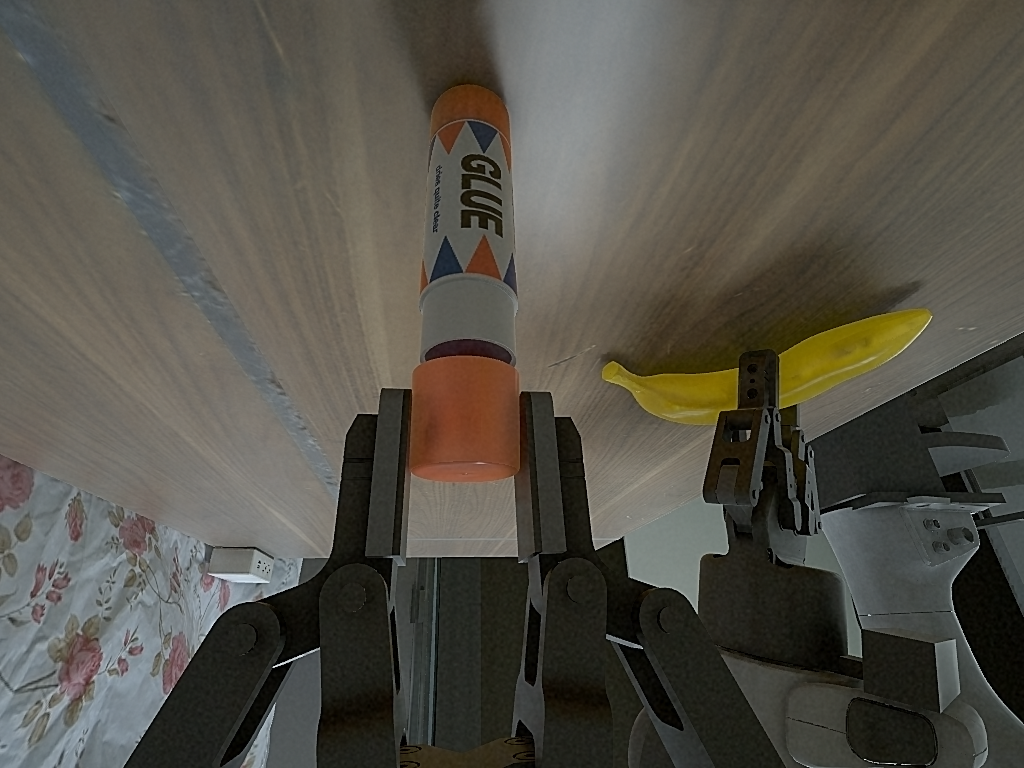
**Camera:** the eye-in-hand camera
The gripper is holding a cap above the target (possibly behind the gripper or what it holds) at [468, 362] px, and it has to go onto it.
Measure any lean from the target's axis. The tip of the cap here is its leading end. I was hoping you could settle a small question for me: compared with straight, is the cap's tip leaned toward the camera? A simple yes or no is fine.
Yes
